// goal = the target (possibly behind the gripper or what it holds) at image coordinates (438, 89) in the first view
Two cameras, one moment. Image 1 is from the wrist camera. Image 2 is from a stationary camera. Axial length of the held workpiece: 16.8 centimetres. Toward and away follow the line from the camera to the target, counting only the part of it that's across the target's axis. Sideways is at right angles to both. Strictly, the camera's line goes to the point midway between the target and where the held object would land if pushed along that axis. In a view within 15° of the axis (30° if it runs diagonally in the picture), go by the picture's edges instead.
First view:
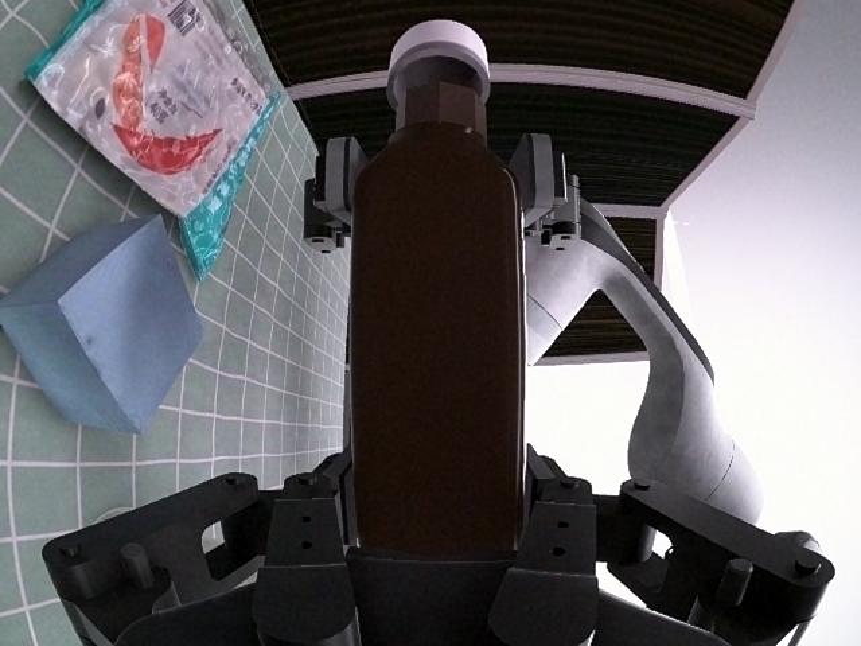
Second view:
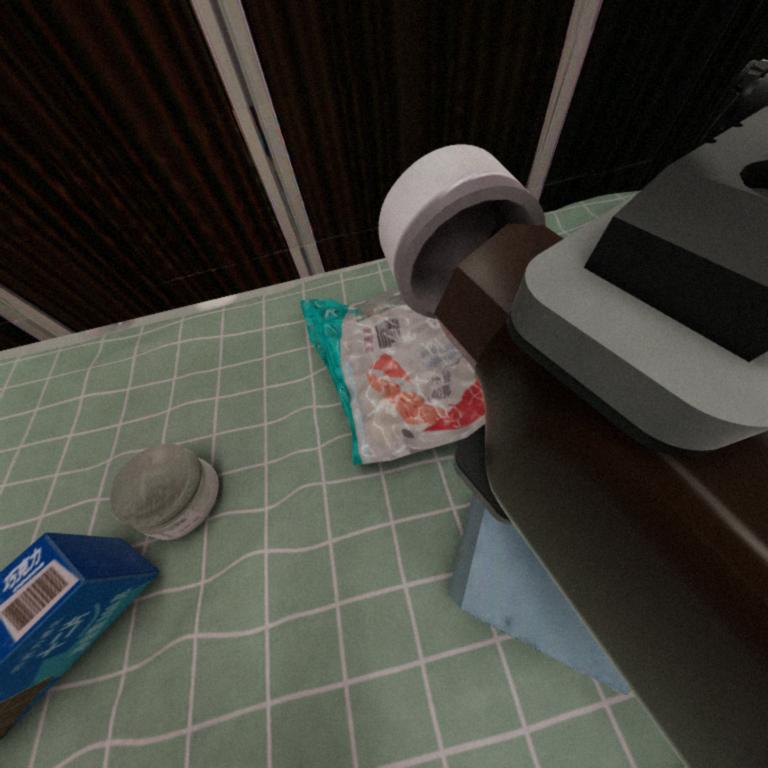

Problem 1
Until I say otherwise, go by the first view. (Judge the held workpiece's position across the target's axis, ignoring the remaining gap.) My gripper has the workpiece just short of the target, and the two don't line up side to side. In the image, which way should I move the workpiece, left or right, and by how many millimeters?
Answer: Left, 1 mm
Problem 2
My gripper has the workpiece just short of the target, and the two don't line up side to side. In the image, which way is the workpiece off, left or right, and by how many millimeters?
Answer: Right, 1 mm
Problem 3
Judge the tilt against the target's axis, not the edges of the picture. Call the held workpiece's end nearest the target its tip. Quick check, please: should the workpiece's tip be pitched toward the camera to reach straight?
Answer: No
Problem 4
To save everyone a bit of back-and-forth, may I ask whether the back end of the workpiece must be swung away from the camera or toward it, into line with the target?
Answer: Toward
